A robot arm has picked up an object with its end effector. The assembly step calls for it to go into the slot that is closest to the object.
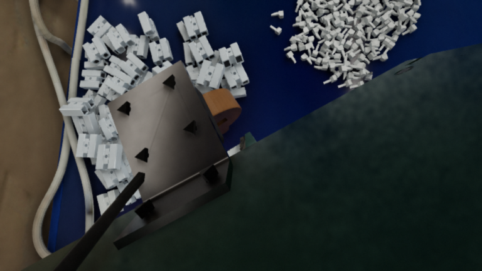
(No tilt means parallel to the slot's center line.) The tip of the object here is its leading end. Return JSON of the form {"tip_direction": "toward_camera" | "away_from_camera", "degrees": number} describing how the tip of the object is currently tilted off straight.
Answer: {"tip_direction": "away_from_camera", "degrees": 7}
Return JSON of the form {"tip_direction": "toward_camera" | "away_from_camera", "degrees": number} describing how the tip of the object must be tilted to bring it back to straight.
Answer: {"tip_direction": "toward_camera", "degrees": 7}
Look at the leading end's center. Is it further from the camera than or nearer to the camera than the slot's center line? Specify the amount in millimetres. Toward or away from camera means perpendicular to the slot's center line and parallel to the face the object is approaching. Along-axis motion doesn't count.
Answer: Hard to tell from this view: probably between 10 mm nearer and 2 mm further. A closer look or another angle would help.
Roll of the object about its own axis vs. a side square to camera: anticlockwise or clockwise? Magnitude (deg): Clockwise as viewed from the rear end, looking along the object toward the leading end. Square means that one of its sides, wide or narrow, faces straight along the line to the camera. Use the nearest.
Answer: Anticlockwise, 9°
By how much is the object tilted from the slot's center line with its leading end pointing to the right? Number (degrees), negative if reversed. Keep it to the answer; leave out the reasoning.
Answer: 5
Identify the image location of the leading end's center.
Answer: x=233, y=149
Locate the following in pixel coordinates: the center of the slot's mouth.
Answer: x=214, y=126
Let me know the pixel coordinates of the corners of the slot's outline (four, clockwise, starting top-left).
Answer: x=201, y=134, x=225, y=117, x=227, y=120, x=205, y=135
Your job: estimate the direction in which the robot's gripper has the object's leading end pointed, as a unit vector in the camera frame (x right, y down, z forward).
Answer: [-0.45, -0.84, 0.31]
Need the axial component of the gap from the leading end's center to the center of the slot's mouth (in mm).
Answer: 23 mm
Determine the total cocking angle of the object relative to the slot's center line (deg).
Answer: 9°
